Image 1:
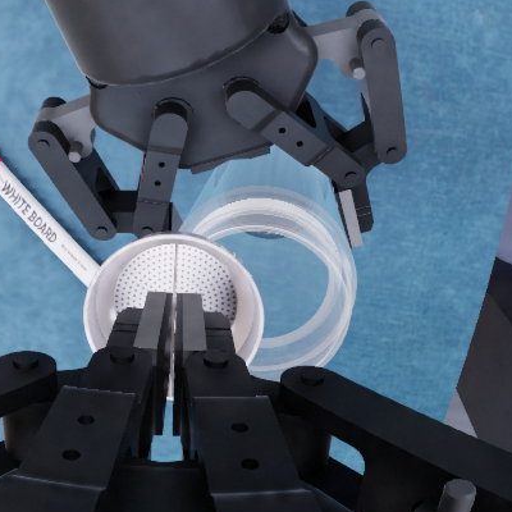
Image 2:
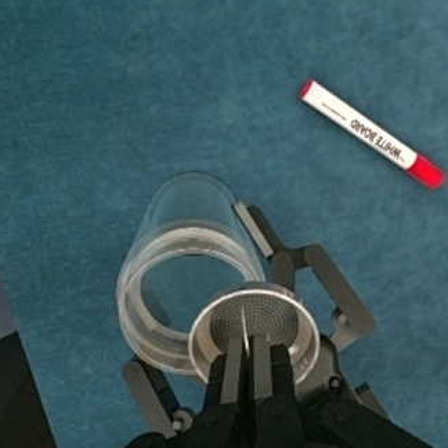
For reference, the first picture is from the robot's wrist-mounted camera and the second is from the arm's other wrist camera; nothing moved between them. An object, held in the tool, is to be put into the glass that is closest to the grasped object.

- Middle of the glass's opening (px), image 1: (256,312)
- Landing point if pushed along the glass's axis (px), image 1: (182,287)
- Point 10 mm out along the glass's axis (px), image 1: (254,326)
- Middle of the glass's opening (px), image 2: (193,313)
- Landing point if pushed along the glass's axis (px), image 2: (250,313)
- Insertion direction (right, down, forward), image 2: [-0.19, -0.28, 0.94]
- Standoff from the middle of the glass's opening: 12.9 mm
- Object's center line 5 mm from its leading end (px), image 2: (254,333)
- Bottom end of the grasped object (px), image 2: (254,326)
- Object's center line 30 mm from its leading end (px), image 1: (170,345)
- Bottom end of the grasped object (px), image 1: (175,303)

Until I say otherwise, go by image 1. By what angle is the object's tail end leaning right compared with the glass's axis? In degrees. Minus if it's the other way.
7

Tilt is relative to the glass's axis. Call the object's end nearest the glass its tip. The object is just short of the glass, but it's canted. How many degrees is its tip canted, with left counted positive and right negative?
+7°

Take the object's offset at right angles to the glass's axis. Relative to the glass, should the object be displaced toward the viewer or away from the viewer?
Away from the viewer

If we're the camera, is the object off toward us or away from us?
toward us

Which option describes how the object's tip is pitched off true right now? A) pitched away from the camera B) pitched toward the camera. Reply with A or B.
A

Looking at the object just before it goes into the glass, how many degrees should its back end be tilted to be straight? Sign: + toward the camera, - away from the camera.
-6°
